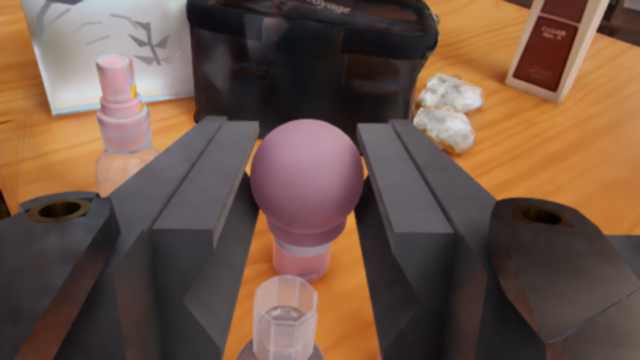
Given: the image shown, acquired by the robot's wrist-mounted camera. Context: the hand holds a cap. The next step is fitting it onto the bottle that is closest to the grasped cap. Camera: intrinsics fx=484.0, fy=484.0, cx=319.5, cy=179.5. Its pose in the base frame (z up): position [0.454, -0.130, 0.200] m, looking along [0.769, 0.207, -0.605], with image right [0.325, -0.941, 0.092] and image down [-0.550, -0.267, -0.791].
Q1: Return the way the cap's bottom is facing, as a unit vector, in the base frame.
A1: [0.05, -0.05, -1.00]

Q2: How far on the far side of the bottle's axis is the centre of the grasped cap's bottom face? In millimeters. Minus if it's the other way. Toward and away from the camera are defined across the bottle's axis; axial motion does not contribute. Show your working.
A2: Bottom at [306, 218], bottle at [286, 298]
Gap along the axis ≈ 28.8 mm
Pushed straight on, it lands at [298, 296]
Its miss has a component of 3.3 px away from the camera
Scale that way ≈ 2.91 px/mm
Offset = 3.3 / 2.91 = 1.1 mm
Answer: 1.1

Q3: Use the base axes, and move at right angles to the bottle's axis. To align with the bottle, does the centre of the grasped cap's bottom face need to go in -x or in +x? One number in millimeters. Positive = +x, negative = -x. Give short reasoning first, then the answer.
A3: Move right ≈ -3.3 mm, along [0.30, -0.95, 0.00]
Move away from the camera ≈ -1.1 mm, along [0.95, 0.30, 0.00]
x: -3.3 × 0.3 + -1.1 × 0.95 = -2.0 mm
Answer: -2.0

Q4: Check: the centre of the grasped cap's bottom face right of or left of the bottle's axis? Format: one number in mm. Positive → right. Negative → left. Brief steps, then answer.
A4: Bottom at [306, 218], bottle at [286, 298]
Gap along the axis ≈ 28.8 mm
Pushed straight on, it lands at [298, 296]
Its miss has a component of 12.1 px right
Scale that way ≈ 3.63 px/mm
Offset = 12.1 / 3.63 = 3.3 mm
Answer: 3.3

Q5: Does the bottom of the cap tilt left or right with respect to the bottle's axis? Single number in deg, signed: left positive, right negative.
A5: -4

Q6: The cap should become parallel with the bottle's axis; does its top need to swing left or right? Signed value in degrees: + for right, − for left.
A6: 4

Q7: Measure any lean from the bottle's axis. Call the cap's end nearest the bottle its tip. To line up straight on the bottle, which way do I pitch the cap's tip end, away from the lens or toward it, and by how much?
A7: Toward the lens, 2°

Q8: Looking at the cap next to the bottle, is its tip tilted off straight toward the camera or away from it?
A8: Its tip is tilted off away from the camera.

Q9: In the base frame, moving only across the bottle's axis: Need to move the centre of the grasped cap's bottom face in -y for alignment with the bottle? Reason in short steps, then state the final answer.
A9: Move right ≈ -3.3 mm, along [0.30, -0.95, 0.00]
Move away from the camera ≈ -1.1 mm, along [0.95, 0.30, 0.00]
y: -3.3 × -0.95 + -1.1 × 0.3 = 2.8 mm
Answer: No
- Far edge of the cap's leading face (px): [308, 192]
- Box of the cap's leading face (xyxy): [266, 192, 346, 247]
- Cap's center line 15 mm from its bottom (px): [307, 169]
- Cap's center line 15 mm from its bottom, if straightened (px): [311, 168]
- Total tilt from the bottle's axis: 4°
